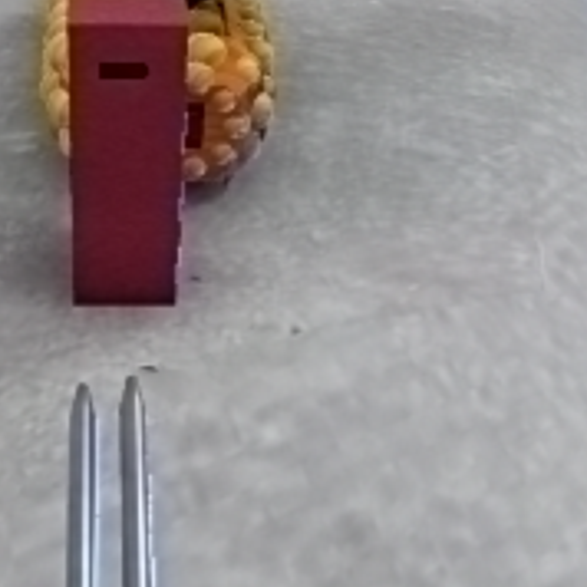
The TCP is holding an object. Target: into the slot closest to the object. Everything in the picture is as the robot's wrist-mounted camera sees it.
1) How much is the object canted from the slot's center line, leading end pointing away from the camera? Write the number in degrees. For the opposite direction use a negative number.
1
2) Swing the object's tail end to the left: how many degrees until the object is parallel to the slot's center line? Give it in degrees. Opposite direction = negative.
0
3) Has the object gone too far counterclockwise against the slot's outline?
Yes
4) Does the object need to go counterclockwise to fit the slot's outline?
No
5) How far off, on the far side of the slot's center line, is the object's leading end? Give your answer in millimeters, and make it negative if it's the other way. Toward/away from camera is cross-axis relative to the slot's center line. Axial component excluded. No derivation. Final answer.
-2.0
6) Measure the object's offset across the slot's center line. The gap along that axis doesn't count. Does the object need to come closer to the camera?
No.
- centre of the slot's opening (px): (121, 70)
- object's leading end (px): (107, 382)
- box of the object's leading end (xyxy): [74, 372, 139, 392]
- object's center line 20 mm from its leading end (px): (108, 466)
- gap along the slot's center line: 118.0 mm
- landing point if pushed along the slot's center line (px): (99, 64)
